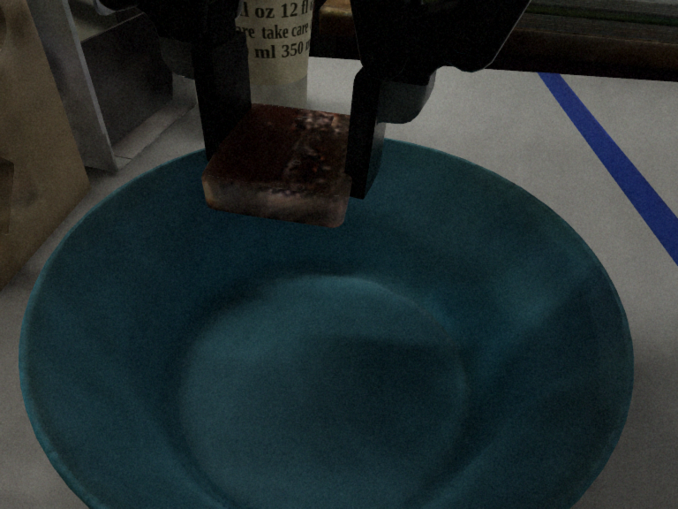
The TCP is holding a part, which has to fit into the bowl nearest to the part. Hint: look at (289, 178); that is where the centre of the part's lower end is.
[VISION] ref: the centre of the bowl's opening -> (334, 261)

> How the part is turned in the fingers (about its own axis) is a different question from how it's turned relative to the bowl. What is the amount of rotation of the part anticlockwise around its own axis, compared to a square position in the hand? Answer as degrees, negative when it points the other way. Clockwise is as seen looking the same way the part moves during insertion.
9

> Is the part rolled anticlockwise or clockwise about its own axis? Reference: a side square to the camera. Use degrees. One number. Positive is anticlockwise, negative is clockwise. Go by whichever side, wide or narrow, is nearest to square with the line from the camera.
-15

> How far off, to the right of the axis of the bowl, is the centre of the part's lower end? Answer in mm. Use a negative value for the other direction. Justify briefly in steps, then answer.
Leading end at (289, 178), bowl at (334, 261)
Gap along the axis ≈ 13.3 mm
Pushed straight in, it lands at (289, 209)
Its miss has a component of 45.2 px to the left
Scale that way ≈ 2.94 px/mm
Offset = 45.2 / 2.94 = 15.4 mm
=> -15.4

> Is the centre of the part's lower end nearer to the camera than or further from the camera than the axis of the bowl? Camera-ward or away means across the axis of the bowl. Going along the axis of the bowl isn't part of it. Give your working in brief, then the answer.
Leading end at (289, 178), bowl at (334, 261)
Gap along the axis ≈ 13.3 mm
Pushed straight in, it lands at (289, 209)
Its miss has a component of 51.4 px further from the camera
Scale that way ≈ 1.85 px/mm
Offset = 51.4 / 1.85 = 27.8 mm
=> Further

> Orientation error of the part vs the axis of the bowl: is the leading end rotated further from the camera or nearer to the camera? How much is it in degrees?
3 deg further
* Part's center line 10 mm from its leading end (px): (288, 153)
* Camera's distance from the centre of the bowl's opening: 14.7 cm
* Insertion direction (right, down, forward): [-0.05, 0.75, 0.66]
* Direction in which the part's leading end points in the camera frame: [-0.04, 0.71, 0.70]
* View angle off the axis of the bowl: 48 deg
